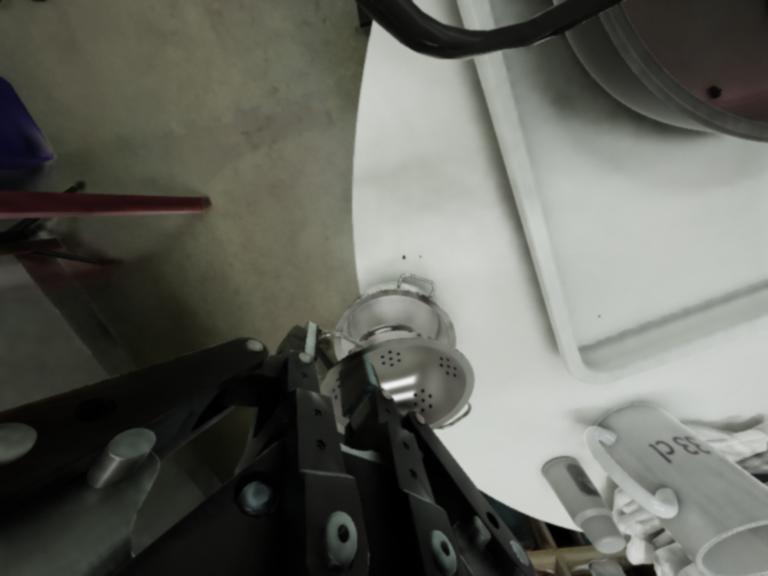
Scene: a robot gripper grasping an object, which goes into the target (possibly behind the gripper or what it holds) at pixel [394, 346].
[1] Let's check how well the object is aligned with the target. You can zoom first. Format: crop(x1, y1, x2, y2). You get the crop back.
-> crop(240, 200, 490, 450)
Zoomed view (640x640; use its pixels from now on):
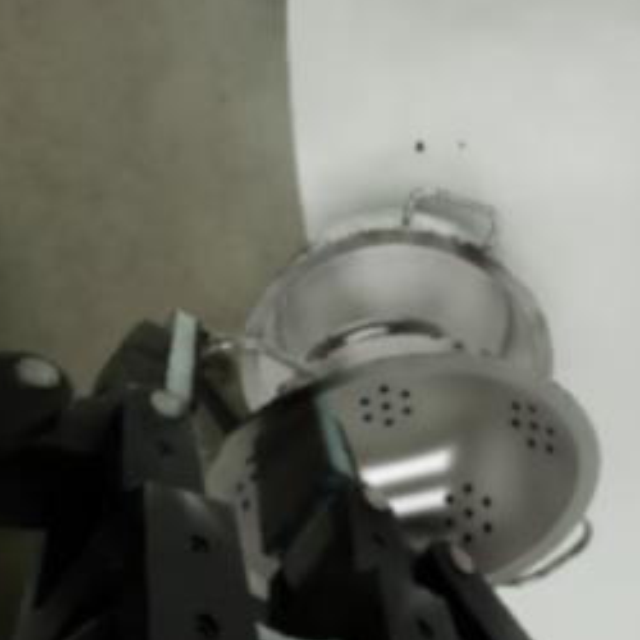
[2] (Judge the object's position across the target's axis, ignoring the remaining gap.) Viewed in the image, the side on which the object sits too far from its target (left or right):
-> Left
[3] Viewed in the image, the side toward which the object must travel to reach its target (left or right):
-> Right
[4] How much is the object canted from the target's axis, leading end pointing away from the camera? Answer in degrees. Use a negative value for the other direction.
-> -10
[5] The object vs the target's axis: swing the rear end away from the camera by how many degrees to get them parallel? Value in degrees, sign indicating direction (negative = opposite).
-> -10
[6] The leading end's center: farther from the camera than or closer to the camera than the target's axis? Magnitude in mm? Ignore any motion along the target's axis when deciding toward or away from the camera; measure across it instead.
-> 0.0 mm
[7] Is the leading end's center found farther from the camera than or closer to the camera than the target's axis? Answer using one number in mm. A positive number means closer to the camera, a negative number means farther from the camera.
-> 0.0
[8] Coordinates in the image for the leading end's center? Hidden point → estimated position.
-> (383, 389)
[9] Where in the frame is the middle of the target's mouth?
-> (395, 374)
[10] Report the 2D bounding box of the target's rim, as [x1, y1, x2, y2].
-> [254, 244, 537, 484]
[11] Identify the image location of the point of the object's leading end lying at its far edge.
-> (383, 451)
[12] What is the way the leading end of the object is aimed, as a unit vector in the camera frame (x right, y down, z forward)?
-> [-0.12, -0.49, 0.87]
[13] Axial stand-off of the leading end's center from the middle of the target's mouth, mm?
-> 7.6 mm
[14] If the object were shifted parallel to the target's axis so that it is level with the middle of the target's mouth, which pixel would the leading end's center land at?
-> (383, 374)
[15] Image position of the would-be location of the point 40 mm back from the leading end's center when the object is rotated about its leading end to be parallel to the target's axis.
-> (383, 488)
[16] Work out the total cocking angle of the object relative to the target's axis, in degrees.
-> 12 degrees
